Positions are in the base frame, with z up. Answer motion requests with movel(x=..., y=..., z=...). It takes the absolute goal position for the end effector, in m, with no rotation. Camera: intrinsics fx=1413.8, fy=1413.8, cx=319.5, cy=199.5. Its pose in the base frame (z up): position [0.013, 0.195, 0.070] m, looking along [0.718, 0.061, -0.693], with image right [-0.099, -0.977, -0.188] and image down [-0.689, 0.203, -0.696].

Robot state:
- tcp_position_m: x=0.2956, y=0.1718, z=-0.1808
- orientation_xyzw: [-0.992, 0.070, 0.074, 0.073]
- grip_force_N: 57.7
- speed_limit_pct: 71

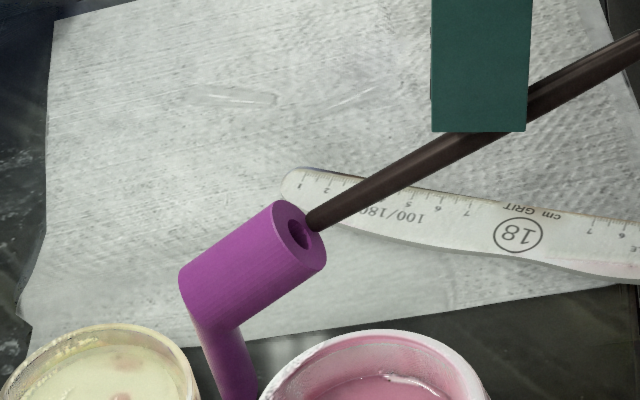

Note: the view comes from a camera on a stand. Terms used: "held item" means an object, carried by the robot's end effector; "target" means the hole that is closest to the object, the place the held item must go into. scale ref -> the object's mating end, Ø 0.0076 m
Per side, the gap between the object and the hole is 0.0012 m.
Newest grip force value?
57.7 N

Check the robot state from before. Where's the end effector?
x=0.2956, y=0.1718, z=-0.1808

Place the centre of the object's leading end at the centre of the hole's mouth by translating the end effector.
movel(x=0.2886, y=0.1743, z=-0.1768)
